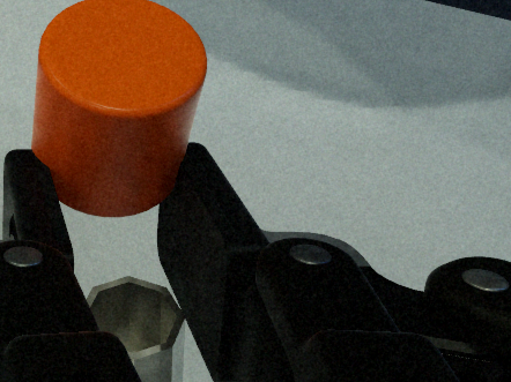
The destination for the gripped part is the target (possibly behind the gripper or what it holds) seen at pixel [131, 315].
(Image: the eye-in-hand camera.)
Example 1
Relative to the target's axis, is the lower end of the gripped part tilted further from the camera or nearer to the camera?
further
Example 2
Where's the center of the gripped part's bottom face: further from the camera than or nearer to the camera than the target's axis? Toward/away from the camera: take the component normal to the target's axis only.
further
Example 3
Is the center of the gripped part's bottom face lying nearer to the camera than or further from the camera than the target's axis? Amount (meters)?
0.0029 m further
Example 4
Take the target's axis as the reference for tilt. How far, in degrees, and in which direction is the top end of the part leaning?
7.1° to the right
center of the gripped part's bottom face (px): [104, 159]
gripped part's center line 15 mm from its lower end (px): [114, 100]
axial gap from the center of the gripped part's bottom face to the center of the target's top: 0.0365 m
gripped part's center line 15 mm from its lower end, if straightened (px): [102, 88]
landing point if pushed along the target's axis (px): [110, 303]
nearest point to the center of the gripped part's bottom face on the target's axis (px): [128, 170]
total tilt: 12.4°
